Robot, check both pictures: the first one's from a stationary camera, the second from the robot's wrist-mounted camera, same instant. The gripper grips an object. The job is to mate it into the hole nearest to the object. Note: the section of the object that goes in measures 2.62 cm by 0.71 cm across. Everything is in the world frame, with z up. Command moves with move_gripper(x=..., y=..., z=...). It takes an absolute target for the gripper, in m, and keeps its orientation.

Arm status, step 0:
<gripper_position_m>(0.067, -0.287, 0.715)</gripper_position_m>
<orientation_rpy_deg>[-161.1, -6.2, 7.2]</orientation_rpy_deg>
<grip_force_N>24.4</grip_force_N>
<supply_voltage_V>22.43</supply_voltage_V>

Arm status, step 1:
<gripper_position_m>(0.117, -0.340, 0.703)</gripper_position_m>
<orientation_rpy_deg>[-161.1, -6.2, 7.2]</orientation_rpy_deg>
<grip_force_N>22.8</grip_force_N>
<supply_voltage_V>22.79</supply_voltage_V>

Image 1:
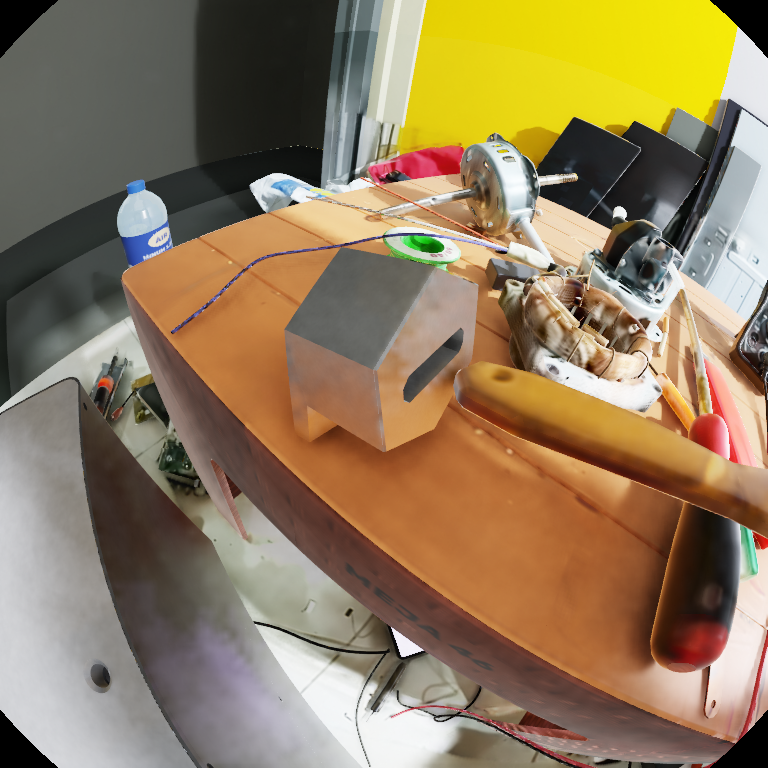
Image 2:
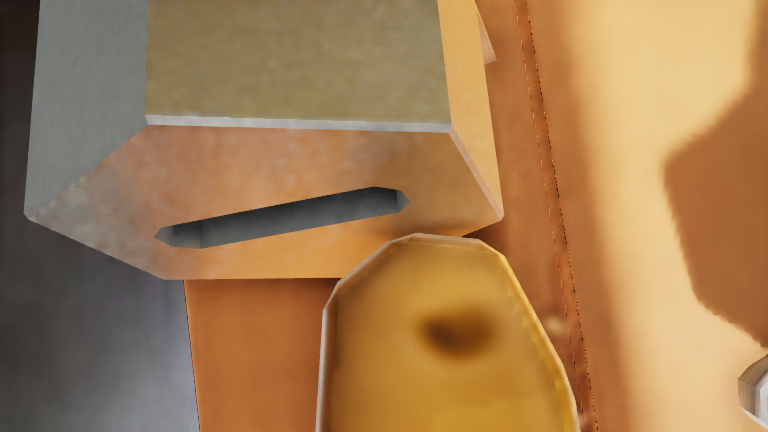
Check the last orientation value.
[-161.1, -6.2, 7.2]
